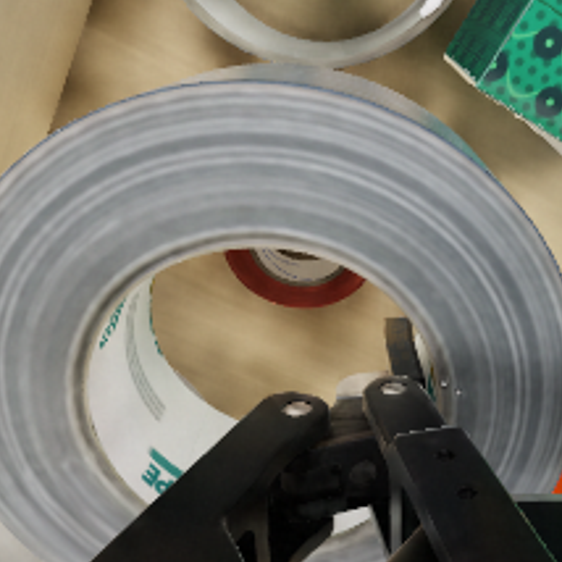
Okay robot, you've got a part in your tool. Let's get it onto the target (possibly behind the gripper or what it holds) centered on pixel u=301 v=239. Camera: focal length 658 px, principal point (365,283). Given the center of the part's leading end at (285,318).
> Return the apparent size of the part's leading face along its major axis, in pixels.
495 px
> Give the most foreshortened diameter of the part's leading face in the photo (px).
445 px
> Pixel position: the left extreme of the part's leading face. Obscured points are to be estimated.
(36,270)
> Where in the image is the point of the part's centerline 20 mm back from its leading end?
(277,351)
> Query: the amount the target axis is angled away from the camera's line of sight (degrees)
23°
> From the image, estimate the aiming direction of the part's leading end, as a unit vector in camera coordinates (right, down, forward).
[-0.01, -0.38, 0.93]
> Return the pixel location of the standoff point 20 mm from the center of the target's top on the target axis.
(296,265)
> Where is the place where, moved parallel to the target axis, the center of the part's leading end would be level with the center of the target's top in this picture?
(296,262)
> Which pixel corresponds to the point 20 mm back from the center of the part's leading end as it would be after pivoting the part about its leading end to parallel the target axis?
(278,356)
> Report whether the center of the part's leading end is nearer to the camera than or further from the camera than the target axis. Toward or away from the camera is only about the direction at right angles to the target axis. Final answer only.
further
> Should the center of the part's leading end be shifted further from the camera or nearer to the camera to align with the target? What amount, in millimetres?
nearer, 8.6 mm
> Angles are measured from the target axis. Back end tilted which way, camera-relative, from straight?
Toward the camera.
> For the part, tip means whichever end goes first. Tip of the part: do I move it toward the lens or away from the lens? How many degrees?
Toward the lens, 4°
